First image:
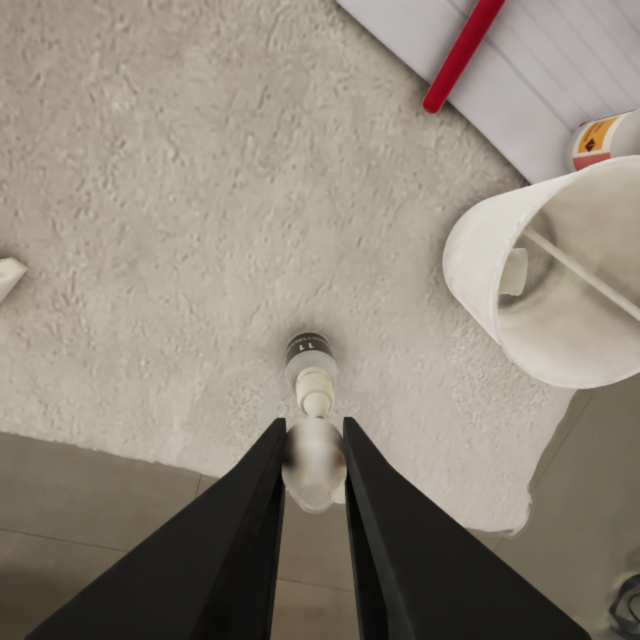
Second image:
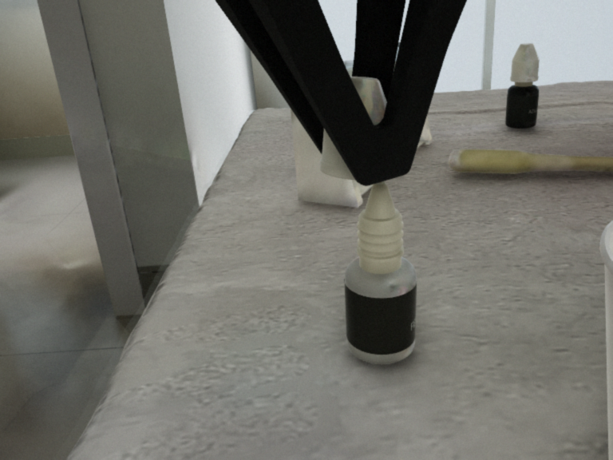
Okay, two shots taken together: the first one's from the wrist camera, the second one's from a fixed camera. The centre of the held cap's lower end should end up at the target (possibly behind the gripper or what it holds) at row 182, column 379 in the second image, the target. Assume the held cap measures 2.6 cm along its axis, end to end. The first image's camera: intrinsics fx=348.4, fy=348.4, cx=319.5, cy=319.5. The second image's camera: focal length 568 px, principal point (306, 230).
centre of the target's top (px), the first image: (319, 419)
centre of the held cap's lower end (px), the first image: (313, 445)
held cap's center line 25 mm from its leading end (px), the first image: (315, 497)
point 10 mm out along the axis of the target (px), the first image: (321, 439)
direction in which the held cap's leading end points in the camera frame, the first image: [-0.04, -0.17, 0.98]
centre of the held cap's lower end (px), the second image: (353, 171)
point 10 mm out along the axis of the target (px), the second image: (379, 148)
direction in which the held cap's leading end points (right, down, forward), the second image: [-0.06, 0.94, 0.33]
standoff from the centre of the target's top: 3.8 mm
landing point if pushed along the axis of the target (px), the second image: (354, 184)
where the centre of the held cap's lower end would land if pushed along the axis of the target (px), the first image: (312, 437)
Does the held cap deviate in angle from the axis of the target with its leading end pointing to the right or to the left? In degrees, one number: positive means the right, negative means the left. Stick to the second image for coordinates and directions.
-7
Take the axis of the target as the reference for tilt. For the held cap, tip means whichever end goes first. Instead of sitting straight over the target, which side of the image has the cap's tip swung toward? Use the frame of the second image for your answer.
Left
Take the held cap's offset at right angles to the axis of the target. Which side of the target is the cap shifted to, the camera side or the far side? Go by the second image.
The camera side, 0.8 mm.
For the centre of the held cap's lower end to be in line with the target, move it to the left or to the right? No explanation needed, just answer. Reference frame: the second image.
right
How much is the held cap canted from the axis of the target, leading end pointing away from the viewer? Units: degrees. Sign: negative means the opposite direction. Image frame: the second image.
-5
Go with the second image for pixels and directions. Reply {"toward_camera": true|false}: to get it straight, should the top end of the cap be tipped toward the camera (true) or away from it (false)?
{"toward_camera": true}
